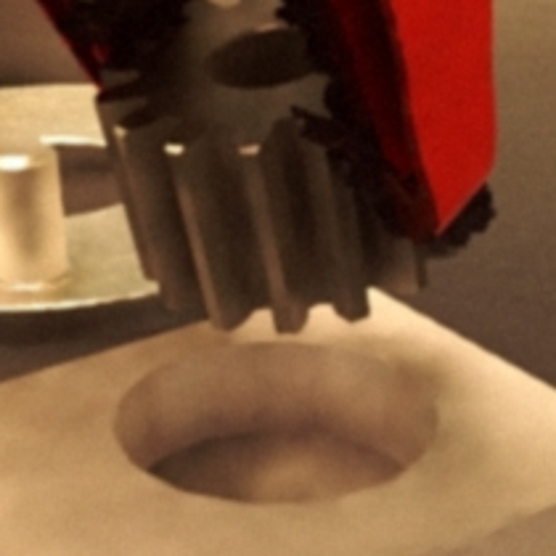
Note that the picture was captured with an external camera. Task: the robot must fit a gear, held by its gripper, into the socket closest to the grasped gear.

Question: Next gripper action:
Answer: Swing the gear's back end 9 deg to the right and 10 deg away from the viewer, pivoting on its bottom. Move the gear 3.9 mm to the left and 4.6 mm toward the viewer. Then slide it straight in.
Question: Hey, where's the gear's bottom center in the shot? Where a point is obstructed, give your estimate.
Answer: (304, 235)
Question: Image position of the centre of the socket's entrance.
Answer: (275, 415)
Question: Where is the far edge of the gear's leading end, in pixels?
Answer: (298, 151)
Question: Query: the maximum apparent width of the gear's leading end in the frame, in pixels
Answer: 329 px
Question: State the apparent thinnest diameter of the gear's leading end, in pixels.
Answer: 181 px
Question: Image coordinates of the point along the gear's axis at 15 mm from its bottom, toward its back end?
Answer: (284, 131)
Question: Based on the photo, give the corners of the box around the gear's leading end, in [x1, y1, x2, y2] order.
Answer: [144, 149, 468, 337]
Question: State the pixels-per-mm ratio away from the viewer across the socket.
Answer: 3.7
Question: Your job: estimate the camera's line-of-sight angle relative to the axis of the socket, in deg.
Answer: 60 deg
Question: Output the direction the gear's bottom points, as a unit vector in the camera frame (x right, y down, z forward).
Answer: [0.16, 0.73, 0.67]
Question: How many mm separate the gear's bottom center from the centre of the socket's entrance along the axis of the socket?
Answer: 23.9 mm
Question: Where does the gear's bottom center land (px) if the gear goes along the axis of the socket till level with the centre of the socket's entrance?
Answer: (304, 398)
